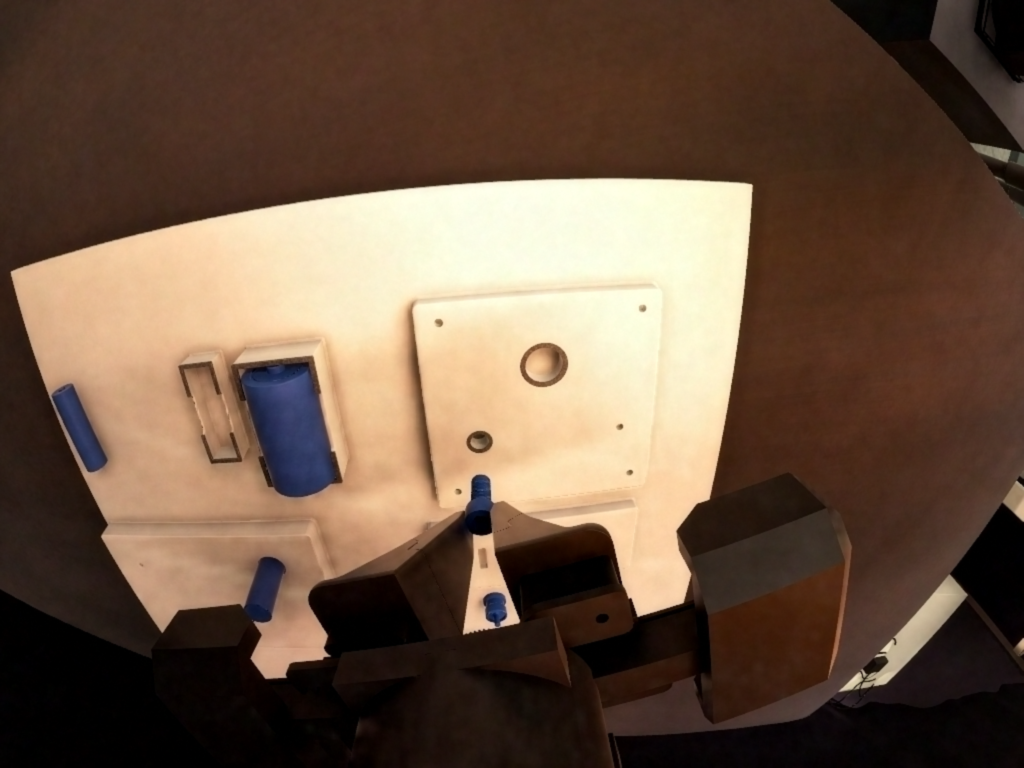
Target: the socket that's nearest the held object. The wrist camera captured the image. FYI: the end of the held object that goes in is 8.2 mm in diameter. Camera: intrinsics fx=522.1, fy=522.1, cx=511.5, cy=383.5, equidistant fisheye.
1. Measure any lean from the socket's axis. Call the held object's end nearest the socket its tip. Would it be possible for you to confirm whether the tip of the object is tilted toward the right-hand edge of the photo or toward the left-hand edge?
It is tilted toward the right-hand edge.

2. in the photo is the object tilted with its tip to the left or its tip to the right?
right

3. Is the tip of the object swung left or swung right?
It's swung right.

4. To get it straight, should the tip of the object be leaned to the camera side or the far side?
Lean it 3° to the camera side.

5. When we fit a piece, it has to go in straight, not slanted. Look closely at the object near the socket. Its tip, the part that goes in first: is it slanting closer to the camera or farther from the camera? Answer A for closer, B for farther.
B

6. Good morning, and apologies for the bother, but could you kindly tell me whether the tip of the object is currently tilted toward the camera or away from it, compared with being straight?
Away

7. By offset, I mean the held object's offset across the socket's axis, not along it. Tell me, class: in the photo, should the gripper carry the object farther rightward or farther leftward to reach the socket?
It should carry it farther rightward.

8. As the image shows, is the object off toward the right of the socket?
No

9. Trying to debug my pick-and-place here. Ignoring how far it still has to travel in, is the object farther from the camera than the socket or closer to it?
Closer

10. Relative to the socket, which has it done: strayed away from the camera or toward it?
toward

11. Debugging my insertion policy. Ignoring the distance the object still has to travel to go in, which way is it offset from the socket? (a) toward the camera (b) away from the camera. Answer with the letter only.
a
